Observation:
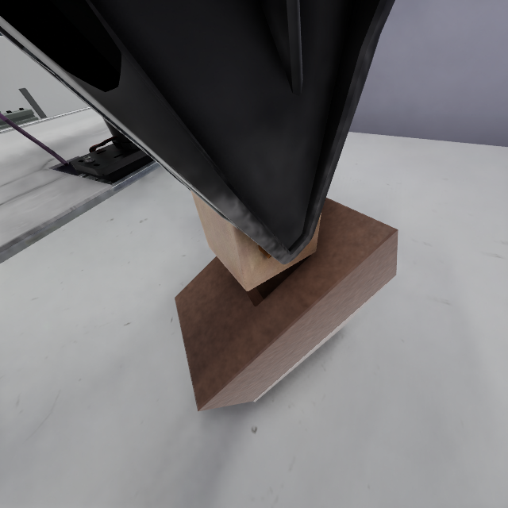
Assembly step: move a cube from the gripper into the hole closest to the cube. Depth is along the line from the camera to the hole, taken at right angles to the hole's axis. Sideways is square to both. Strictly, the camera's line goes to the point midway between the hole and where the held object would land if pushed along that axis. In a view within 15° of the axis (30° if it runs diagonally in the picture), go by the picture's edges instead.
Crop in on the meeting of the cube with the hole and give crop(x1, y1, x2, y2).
crop(190, 130, 400, 340)
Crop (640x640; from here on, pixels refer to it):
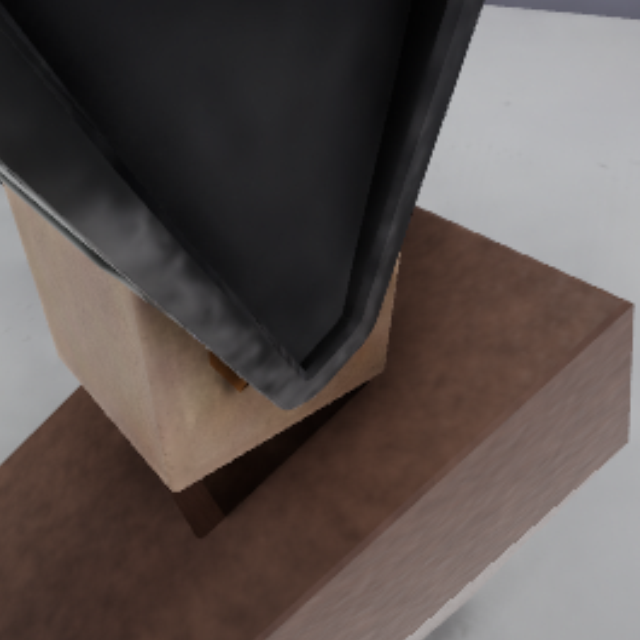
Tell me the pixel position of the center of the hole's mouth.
[227, 383]
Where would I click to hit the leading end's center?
[211, 365]
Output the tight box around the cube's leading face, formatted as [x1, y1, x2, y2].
[57, 280, 386, 498]
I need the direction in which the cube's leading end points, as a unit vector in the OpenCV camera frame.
[0.10, 0.77, 0.62]
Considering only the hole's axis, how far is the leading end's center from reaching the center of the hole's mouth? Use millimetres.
8.8 mm
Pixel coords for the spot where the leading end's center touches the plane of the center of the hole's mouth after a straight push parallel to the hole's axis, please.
[243, 395]
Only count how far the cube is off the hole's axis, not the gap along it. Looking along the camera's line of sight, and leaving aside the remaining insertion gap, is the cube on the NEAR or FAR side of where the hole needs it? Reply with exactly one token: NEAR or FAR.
NEAR
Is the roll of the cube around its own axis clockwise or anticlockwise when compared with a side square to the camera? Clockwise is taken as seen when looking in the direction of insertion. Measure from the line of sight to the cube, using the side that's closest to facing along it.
Anticlockwise
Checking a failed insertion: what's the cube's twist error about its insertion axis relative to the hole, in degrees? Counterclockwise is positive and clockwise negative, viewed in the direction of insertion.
7°
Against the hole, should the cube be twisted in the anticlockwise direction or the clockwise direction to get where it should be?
clockwise
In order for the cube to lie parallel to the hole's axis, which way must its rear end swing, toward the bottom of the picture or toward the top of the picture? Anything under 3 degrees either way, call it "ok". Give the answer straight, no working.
Down
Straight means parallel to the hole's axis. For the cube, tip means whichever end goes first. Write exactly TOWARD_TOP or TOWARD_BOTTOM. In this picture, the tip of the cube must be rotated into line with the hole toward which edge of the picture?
TOWARD_TOP
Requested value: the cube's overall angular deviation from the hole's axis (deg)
31 degrees
